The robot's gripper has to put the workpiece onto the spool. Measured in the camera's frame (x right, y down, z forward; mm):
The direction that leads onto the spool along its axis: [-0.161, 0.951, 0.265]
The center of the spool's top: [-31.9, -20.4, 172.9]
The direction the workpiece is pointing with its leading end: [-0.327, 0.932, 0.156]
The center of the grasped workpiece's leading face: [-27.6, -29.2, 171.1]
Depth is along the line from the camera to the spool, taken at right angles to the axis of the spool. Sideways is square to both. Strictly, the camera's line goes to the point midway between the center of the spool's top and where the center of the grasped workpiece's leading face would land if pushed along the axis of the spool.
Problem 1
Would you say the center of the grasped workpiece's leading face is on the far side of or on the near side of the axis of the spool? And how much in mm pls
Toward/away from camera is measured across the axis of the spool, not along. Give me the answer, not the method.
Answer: 0.2 mm to the far side

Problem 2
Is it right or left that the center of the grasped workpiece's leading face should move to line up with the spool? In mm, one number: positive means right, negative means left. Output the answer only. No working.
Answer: -2.9

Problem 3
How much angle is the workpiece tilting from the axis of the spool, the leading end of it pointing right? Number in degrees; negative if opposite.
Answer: -11

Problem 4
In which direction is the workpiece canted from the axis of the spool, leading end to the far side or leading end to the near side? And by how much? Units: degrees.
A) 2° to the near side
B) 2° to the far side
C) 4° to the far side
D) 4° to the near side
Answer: D
